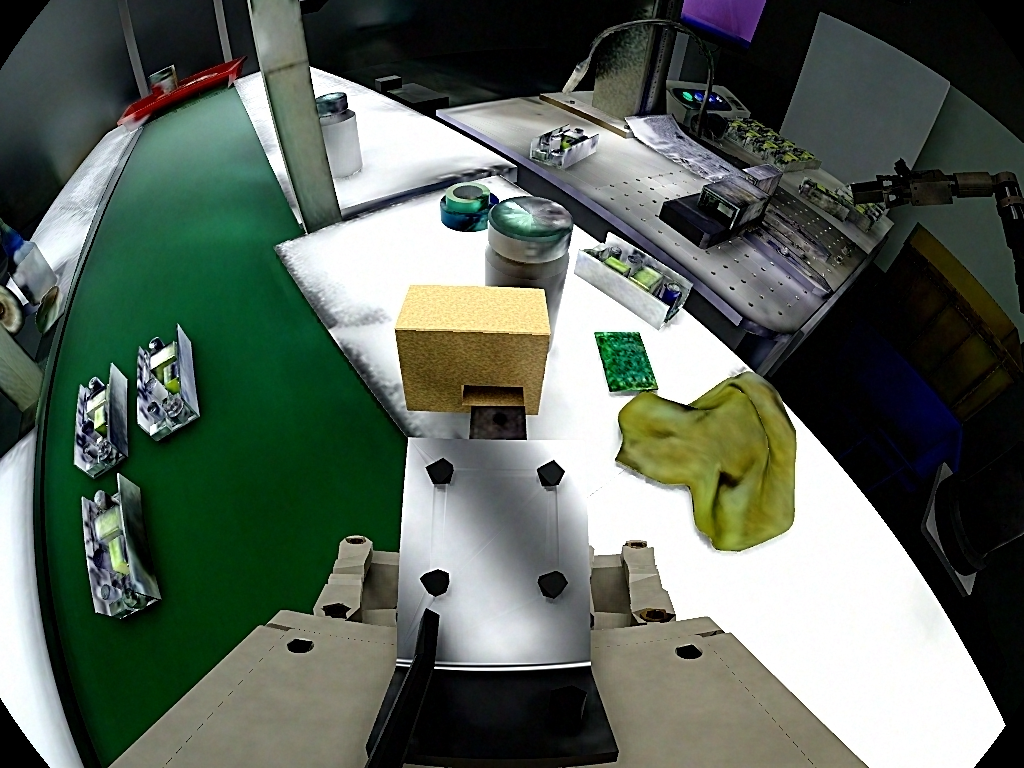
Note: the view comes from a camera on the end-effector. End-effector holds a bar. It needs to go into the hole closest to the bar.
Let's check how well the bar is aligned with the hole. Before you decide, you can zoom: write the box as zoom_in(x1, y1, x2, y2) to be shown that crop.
zoom_in(410, 340, 540, 470)
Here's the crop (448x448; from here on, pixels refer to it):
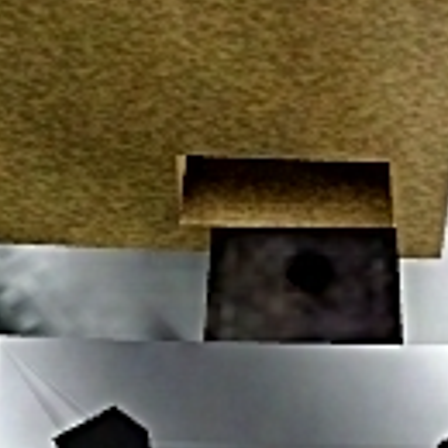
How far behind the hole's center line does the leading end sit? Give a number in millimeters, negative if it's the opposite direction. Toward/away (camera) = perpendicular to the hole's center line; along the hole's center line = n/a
+8
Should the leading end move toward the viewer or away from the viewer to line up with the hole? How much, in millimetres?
8 mm toward
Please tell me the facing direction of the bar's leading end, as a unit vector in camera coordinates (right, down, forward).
[-0.02, -0.68, 0.73]
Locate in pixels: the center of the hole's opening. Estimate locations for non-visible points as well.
(287, 194)
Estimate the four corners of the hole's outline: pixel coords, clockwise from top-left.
(177, 155), (401, 163), (393, 231), (179, 224)
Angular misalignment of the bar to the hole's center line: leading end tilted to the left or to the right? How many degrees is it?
0°
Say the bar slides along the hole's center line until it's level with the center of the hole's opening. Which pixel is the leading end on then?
(304, 229)
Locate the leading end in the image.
(304, 248)
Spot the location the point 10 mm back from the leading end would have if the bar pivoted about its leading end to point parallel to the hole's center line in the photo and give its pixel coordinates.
(303, 294)
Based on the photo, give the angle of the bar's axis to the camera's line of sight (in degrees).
47
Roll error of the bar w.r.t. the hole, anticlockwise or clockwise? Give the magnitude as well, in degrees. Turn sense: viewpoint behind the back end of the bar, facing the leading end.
2° anticlockwise
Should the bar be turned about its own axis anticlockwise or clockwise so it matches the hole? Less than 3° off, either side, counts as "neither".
neither
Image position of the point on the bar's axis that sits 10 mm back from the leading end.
(303, 294)
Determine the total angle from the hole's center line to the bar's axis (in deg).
0
